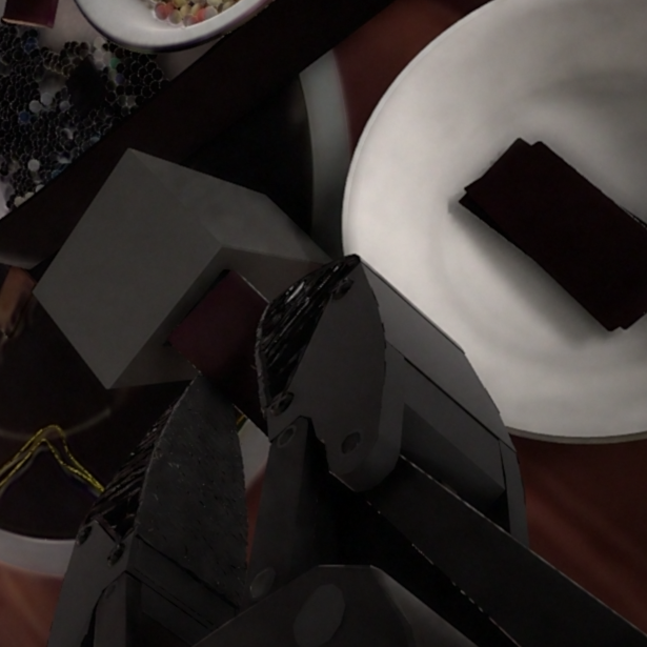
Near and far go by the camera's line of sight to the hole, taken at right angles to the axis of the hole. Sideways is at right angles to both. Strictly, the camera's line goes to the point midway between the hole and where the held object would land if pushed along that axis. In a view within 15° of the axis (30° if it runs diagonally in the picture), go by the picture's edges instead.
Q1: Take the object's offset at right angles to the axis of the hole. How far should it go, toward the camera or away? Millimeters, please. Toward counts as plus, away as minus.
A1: -5.8 mm
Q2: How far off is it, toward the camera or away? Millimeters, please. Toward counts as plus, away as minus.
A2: +5.8 mm
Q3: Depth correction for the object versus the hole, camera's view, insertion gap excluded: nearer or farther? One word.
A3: farther
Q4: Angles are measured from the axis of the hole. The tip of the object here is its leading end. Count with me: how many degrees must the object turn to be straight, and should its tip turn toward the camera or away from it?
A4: 18 degrees, away from the camera.
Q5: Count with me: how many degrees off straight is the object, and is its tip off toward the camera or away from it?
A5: 18 degrees, toward the camera.
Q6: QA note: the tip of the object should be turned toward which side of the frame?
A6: Right
